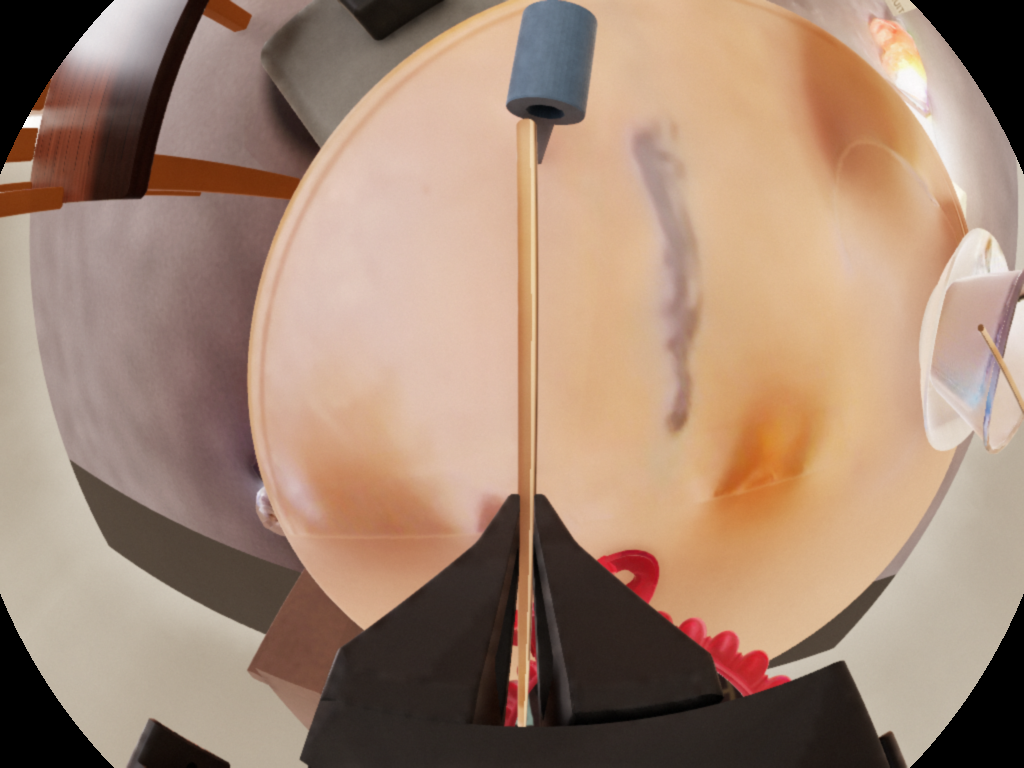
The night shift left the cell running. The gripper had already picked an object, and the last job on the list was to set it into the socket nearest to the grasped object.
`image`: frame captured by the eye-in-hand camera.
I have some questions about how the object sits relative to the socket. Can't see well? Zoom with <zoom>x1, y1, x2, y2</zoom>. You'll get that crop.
<zoom>440, 60, 580, 200</zoom>
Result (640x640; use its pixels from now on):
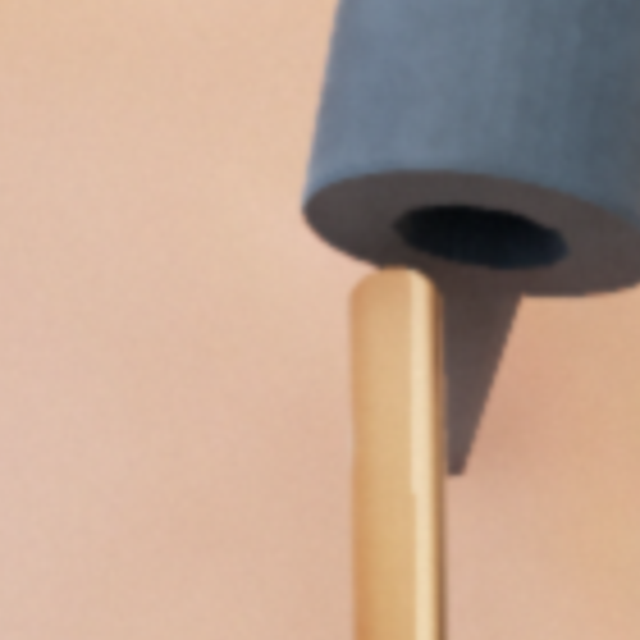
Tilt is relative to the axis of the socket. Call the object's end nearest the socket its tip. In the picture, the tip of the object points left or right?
left
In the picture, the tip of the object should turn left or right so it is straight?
right
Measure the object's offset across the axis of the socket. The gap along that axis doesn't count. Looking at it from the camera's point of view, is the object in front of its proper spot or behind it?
behind
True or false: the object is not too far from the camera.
False
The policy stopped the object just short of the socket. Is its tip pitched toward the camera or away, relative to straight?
Its tip is pitched away from the camera.
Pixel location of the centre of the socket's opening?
x=481, y=238
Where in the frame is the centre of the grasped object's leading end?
x=394, y=284
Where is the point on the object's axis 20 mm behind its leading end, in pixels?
x=398, y=569
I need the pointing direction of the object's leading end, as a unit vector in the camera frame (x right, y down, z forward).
[0.00, -0.99, -0.17]
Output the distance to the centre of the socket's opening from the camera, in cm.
11.0 cm
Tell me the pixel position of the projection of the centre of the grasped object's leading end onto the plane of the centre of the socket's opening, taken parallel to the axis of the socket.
x=398, y=259
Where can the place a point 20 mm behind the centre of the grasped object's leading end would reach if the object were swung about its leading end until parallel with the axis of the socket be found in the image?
x=347, y=581
